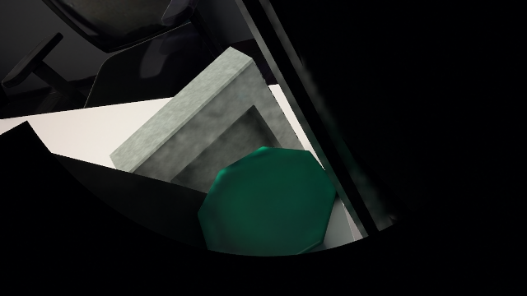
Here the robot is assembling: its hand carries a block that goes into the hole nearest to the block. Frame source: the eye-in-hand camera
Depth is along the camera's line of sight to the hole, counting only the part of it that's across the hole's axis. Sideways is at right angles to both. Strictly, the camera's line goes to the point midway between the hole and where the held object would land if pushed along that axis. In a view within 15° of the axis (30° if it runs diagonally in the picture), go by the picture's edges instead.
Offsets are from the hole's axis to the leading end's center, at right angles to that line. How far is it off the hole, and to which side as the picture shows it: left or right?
0.9 mm to the right

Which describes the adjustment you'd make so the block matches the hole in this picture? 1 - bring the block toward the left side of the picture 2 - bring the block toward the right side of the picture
1

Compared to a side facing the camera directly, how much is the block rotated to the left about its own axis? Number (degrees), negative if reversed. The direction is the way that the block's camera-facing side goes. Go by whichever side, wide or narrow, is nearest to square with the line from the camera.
4.2

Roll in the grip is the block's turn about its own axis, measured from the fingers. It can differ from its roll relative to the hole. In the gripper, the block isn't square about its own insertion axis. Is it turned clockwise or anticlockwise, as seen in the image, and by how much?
clockwise, 6.4°

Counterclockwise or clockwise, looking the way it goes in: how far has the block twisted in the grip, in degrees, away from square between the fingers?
clockwise, 6.4 degrees

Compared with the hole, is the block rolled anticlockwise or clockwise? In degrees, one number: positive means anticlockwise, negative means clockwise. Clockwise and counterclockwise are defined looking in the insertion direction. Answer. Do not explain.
-5.2

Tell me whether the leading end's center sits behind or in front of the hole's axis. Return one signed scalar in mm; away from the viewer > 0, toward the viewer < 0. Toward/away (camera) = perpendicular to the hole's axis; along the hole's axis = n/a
-0.4

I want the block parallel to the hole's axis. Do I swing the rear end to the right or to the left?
Right

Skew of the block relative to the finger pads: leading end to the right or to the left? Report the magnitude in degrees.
9.3 deg left

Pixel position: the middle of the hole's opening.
(240, 171)

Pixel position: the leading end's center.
(262, 190)

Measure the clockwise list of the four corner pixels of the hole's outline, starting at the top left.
(169, 181), (253, 103), (293, 163), (229, 226)

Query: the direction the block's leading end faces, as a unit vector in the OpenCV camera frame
[-0.37, -0.62, 0.69]

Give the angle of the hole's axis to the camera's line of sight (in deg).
48.1

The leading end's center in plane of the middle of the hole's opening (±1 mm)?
No

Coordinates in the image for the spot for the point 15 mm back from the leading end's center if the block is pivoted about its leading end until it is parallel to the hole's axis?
(288, 216)

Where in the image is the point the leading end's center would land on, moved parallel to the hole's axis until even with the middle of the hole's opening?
(241, 169)
